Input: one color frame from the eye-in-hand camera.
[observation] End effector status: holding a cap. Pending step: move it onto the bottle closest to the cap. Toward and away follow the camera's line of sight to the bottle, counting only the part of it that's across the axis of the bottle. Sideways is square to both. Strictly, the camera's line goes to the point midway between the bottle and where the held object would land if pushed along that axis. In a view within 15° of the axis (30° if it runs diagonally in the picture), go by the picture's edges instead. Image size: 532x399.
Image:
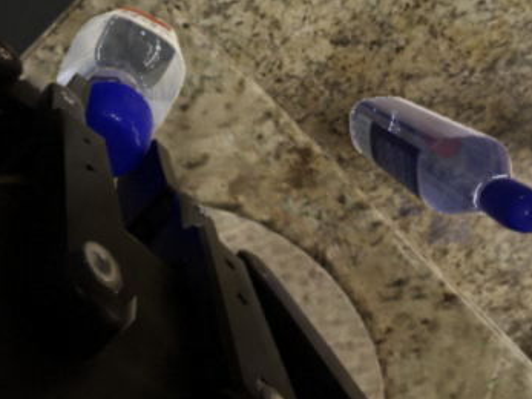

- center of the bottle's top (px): [104, 105]
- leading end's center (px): [113, 115]
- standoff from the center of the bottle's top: 13.1 mm
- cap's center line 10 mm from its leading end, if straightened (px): [109, 123]
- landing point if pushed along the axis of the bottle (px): [117, 105]
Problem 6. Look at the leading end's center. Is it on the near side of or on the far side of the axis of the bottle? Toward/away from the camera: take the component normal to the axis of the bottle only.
near side
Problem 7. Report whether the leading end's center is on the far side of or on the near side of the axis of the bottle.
near side
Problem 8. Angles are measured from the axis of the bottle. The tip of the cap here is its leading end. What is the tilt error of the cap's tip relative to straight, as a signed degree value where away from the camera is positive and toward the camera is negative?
-16°
